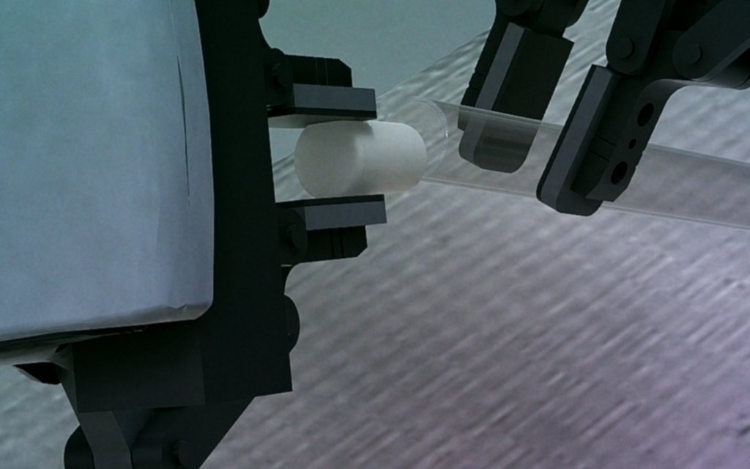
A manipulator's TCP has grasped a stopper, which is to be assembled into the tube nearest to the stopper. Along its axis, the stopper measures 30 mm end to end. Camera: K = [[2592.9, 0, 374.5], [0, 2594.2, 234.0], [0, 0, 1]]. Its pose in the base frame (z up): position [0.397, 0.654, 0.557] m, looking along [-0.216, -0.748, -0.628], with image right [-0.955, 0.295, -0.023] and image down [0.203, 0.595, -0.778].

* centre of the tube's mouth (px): [412, 138]
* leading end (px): [400, 157]
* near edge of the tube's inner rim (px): [442, 143]
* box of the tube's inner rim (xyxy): [382, 101, 442, 174]
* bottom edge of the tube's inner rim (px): [405, 175]
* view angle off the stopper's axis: 34.3°
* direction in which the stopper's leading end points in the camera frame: [0.57, -0.04, 0.82]
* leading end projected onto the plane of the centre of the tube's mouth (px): [415, 160]
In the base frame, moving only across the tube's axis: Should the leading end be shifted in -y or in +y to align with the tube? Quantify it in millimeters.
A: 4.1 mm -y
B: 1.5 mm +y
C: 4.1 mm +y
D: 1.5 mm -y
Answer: A
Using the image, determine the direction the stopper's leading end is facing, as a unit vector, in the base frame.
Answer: [-0.73, -0.47, -0.50]
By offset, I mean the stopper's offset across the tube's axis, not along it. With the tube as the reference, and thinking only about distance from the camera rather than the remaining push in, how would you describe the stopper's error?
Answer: Closer to the camera than the target
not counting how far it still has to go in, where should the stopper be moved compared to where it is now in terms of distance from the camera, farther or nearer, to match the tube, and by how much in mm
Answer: farther, 2.1 mm
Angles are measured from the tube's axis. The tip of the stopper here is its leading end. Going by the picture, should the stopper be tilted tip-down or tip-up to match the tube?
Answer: tip-down
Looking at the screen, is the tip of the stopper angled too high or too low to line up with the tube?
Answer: Too high
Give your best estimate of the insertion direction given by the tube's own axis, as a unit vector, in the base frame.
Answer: [-0.71, -0.39, -0.58]
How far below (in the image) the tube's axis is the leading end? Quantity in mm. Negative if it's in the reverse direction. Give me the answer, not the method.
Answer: 5.0
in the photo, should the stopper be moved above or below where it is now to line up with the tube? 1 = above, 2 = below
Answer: 1
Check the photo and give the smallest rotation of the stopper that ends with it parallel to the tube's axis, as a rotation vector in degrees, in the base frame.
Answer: [4, -4, -3]
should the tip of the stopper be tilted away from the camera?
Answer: no
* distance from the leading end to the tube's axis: 5.4 mm
